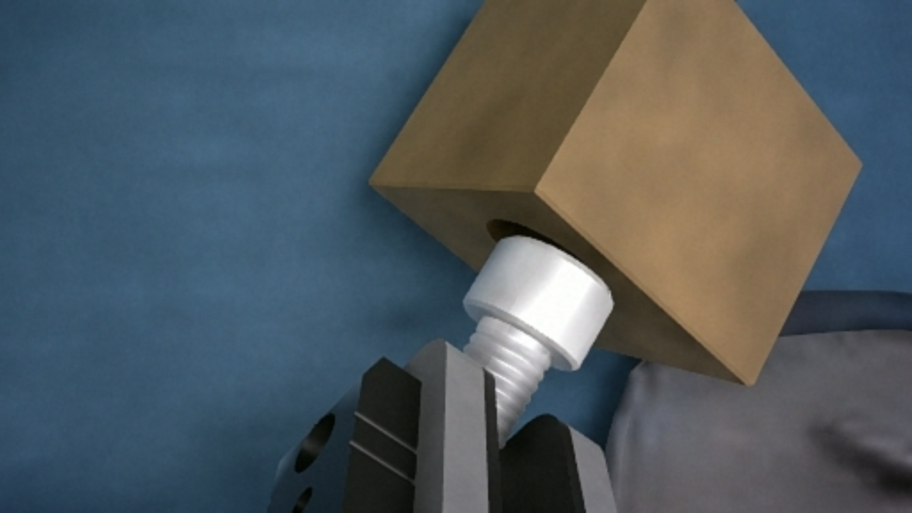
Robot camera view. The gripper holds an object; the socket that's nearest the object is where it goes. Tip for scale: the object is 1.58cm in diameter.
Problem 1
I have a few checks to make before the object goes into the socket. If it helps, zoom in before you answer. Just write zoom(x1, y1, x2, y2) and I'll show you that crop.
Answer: zoom(390, 150, 700, 460)
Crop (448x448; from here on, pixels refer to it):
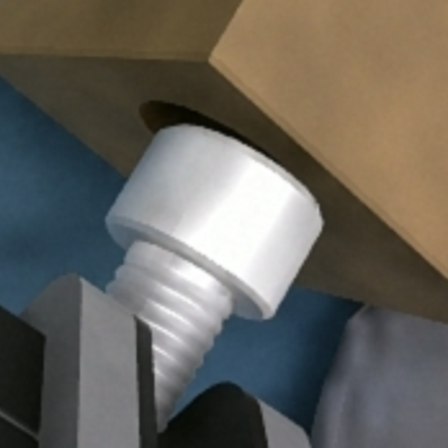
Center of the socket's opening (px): (218, 153)
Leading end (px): (243, 171)
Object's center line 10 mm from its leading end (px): (184, 272)
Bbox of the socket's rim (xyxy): [138, 100, 300, 202]
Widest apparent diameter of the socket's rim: 185 px
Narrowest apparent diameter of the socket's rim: 52 px
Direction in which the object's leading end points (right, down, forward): [0.51, -0.83, 0.23]
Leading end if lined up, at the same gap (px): (203, 179)
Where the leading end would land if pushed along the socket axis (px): (260, 142)
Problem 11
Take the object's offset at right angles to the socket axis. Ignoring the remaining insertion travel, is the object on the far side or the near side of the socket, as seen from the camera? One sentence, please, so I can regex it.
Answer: It is on the near side.
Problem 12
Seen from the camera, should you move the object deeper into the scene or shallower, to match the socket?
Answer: Deeper
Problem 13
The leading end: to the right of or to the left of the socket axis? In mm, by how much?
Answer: Right, 2.7 mm
